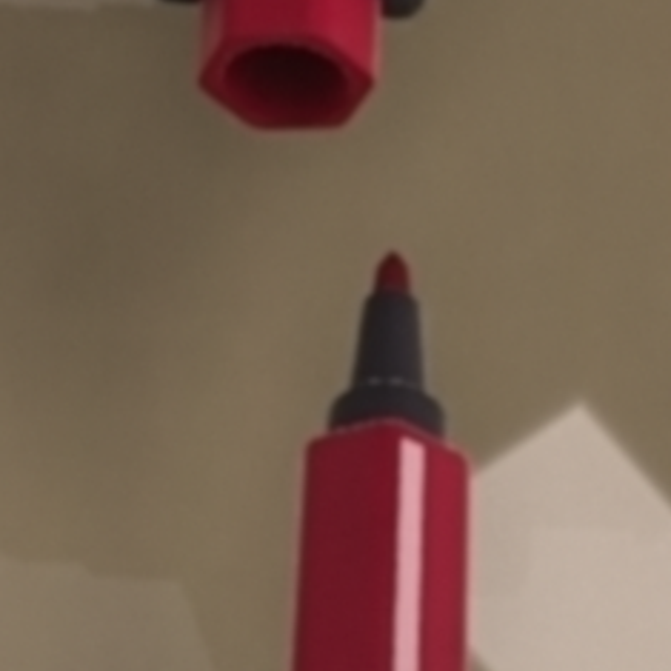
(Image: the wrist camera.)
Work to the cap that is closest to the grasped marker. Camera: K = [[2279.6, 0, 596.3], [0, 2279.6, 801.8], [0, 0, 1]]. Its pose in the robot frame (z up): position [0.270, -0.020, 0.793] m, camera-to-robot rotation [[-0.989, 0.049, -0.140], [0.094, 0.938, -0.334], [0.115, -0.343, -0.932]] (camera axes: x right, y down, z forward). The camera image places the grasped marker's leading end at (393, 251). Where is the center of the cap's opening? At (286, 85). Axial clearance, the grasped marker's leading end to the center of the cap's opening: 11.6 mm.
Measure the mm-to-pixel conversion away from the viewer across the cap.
9.5
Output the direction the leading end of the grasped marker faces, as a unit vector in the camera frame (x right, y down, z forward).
[-0.02, -0.87, 0.49]
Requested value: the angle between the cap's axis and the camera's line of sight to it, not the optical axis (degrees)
54
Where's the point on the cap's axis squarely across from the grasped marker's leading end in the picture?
(279, 241)
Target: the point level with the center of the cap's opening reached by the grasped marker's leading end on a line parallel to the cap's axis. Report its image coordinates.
(398, 95)
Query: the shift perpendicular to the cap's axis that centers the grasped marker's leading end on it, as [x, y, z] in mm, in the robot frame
[7.2, -0.6, 0.3]
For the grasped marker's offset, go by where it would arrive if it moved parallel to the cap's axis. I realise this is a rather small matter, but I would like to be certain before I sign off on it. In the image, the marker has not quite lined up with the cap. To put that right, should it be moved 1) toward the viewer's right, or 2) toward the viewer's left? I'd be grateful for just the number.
2
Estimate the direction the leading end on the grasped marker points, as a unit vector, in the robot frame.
[-0.10, -0.98, -0.16]
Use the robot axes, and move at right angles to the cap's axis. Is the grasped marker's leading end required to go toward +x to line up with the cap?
Yes
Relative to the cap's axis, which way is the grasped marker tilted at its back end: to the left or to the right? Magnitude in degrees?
1° left
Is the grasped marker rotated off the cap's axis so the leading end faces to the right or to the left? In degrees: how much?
1° right
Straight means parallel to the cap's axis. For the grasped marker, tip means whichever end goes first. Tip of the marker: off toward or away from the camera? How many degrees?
Away, 10°
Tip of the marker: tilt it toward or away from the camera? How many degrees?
Toward, 10°
